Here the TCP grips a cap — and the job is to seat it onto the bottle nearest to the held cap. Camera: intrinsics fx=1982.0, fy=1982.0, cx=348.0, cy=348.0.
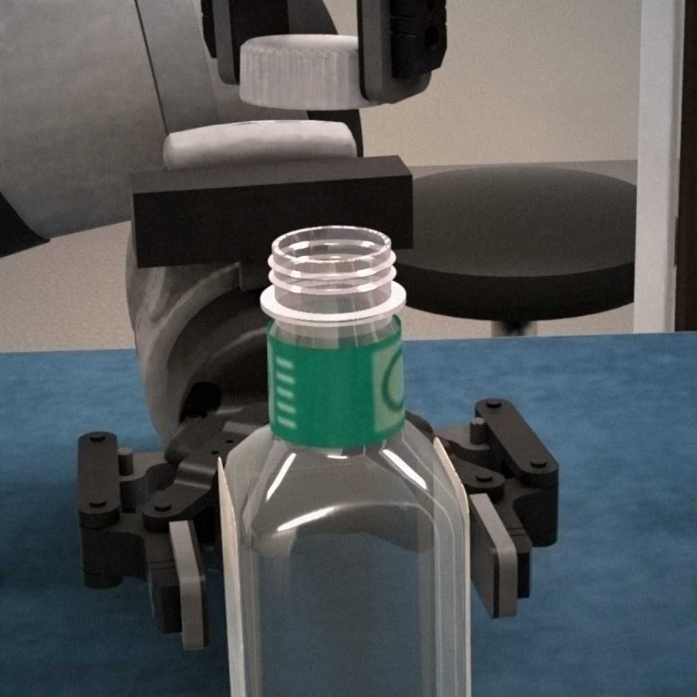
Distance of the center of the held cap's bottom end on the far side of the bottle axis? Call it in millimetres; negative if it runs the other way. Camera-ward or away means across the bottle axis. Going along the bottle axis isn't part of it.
-4.5

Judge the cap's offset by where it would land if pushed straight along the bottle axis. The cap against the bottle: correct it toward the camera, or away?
away

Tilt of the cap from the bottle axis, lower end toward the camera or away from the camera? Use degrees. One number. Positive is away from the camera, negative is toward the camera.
-6

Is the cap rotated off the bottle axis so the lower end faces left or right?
left

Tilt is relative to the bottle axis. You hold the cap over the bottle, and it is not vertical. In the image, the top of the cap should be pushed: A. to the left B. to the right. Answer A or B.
A
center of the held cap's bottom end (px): (314, 99)
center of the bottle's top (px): (331, 243)
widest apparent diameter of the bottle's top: 119 px
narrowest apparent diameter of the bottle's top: 37 px
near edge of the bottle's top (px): (332, 262)
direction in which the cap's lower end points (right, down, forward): [-0.02, 0.96, 0.26]

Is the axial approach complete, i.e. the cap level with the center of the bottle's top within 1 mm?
no
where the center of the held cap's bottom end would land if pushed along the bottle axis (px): (320, 249)
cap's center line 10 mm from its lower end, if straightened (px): (313, 59)
